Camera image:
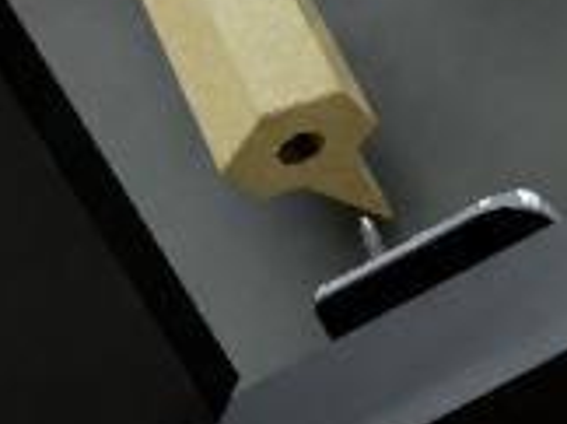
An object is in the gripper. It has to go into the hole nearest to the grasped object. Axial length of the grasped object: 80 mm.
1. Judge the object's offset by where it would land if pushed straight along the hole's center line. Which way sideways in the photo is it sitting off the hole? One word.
right
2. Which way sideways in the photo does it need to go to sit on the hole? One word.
left
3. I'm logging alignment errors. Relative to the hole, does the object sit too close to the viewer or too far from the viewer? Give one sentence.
It sits too close to the viewer.
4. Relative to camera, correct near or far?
Far
